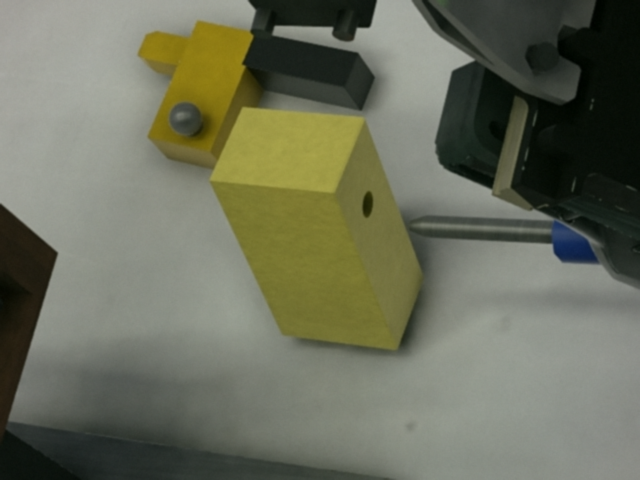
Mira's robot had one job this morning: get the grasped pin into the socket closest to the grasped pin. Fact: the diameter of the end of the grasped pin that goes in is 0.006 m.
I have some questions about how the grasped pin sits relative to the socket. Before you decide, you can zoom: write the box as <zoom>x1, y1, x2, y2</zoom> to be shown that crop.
<zoom>330, 90, 540, 300</zoom>
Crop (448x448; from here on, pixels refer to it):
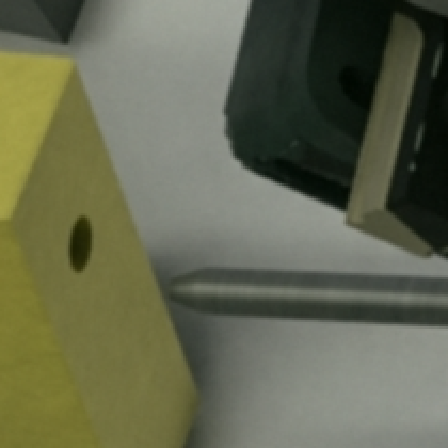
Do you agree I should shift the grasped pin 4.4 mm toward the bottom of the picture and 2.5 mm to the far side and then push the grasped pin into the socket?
Not yet. That move goes the wrong way. Swing the grasped pin's tail end 3 degrees toward the bottom of the picture and 6 degrees to the far side, pivoting on its leading end. Shift the grasped pin 4.4 mm toward the top of the picture and 2.5 mm to the far side. Then slide it straight in.
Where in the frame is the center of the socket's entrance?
(80, 244)
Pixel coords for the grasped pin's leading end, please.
(171, 289)
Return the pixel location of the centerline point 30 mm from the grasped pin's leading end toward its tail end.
(394, 299)
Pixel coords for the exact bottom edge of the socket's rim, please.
(77, 273)
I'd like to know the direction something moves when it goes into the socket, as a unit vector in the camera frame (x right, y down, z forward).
[-0.91, -0.10, 0.40]
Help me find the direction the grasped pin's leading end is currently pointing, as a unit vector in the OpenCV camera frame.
[-0.86, -0.05, 0.50]
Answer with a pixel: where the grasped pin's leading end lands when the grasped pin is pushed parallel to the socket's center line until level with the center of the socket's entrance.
(69, 278)
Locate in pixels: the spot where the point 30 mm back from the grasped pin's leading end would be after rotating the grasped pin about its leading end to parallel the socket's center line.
(403, 313)
